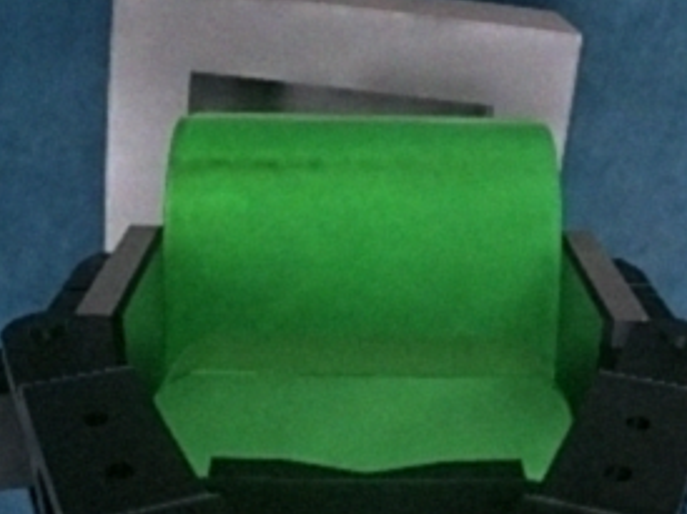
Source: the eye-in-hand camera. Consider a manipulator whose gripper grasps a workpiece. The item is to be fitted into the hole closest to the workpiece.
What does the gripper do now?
Tilt the workpiece's back end 11° farther from the camera, pivoting on its leading end. Turn it 5° clockwise, as seen from its back end. Shift the workpiece 9 mm left and 3 mm farther from the camera. Then slide it straight in.
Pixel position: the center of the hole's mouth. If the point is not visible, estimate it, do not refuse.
[326, 232]
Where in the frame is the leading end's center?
[359, 277]
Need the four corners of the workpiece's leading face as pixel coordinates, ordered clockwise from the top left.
[198, 112], [525, 118], [511, 427], [201, 423]
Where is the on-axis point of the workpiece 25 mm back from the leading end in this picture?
[360, 309]
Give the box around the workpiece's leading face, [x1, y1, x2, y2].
[198, 112, 525, 427]
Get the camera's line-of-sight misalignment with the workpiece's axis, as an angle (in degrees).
13
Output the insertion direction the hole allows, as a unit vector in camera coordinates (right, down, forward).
[0.05, -0.27, 0.96]
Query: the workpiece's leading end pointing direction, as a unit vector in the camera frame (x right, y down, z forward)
[-0.02, -0.08, 1.00]
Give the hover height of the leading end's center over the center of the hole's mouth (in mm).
26
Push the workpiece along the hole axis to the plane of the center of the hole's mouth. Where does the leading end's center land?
[366, 229]
